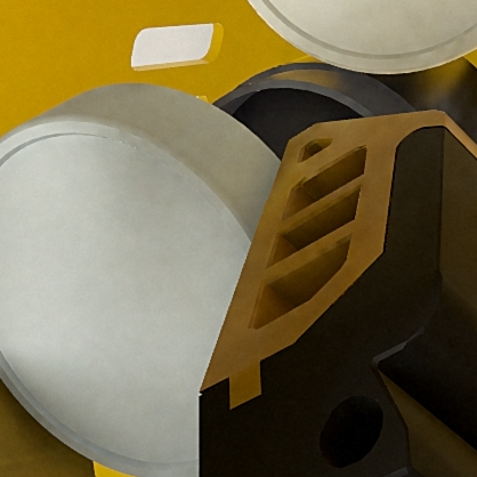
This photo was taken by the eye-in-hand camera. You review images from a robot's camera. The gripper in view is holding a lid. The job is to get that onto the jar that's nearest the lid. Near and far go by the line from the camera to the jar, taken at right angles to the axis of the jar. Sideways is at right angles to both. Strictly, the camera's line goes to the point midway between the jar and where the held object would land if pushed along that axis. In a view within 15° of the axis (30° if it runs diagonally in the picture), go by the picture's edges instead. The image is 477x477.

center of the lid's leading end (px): [162, 260]
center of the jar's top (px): [292, 221]
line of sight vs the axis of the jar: 30°
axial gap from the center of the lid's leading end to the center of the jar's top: 33.8 mm
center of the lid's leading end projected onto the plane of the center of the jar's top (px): [264, 202]
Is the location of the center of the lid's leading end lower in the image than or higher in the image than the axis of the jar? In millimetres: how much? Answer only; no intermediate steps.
higher, 5.1 mm
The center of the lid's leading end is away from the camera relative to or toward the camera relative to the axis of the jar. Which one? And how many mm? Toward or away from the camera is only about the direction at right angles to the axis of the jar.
away, 2.8 mm
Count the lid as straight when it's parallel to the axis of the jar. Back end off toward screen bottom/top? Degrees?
Toward screen bottom, 6°
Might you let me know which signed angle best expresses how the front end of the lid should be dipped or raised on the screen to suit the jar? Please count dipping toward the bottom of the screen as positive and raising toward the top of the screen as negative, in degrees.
+6°
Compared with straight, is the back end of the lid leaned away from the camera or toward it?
Away from the camera
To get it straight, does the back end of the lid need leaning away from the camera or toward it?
Toward the camera
